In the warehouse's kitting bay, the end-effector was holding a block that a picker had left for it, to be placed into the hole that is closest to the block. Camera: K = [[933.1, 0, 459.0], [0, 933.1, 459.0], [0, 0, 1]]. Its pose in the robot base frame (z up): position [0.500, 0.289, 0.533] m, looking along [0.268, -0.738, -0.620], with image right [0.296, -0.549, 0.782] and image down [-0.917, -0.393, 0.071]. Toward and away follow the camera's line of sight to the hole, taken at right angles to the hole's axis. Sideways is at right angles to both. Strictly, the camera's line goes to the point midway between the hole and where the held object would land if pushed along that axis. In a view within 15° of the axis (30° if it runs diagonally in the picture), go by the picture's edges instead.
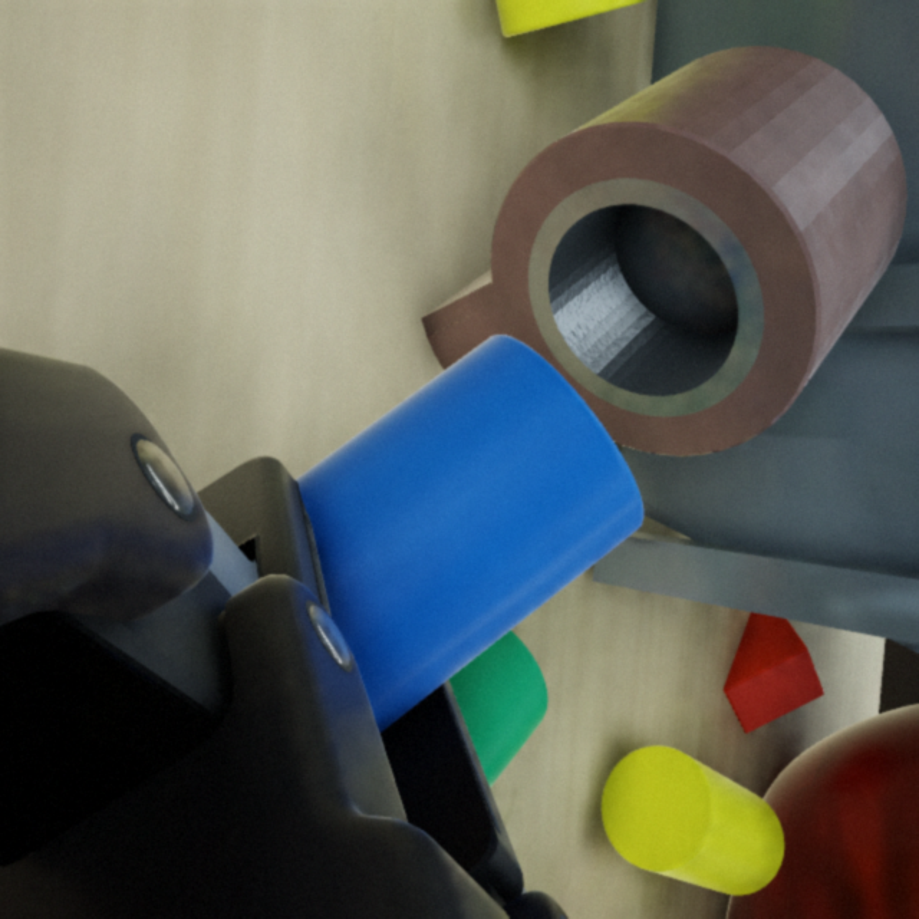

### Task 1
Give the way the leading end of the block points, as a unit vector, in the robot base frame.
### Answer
[0.82, -0.31, 0.49]
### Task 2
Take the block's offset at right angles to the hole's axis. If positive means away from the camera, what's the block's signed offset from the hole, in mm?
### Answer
-5 mm
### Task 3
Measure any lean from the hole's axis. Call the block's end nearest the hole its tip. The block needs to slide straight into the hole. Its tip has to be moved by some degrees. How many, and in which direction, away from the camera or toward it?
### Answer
32 degrees, away from the camera.
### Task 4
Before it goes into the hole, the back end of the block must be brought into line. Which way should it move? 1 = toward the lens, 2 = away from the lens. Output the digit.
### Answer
1
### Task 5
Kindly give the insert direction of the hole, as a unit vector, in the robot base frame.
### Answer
[0.81, -0.59, 0.00]
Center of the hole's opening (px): (637, 305)
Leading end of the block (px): (566, 430)
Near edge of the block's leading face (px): (587, 401)
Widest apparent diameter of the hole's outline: 206 px
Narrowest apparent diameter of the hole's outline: 174 px
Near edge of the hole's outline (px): (704, 238)
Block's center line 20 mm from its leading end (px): (436, 529)
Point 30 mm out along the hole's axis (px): (538, 397)
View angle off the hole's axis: 35°
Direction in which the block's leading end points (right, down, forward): [0.79, -0.59, 0.15]
